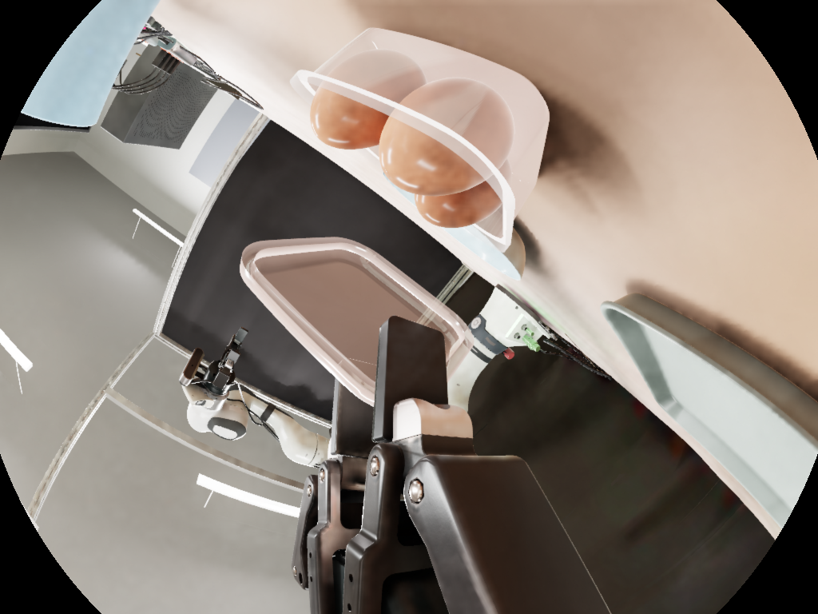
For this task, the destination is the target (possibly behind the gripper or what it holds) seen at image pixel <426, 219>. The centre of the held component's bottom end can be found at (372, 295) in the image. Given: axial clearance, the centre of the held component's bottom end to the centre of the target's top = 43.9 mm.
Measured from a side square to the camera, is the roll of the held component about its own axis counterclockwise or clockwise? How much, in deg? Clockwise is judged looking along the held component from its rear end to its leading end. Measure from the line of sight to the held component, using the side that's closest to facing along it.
21.5° counterclockwise
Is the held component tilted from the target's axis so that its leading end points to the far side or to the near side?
near side
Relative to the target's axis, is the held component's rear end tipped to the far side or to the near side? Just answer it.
far side
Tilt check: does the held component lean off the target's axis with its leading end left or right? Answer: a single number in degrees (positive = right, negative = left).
-6.9
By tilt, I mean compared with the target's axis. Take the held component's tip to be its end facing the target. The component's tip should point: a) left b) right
b
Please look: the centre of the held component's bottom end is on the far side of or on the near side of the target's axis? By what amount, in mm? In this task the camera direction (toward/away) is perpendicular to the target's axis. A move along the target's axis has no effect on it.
Can't tell exactly from this view: somewhere between 15.0 mm to the near side and 8.0 mm to the far side. A closer look or another angle would help.
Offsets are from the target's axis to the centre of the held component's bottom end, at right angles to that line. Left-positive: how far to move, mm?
1.6 mm
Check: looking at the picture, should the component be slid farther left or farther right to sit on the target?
Farther left
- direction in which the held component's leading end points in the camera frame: [0.50, -0.76, -0.41]
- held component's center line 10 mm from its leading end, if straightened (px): (359, 311)
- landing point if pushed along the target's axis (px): (429, 221)
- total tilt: 14.9°
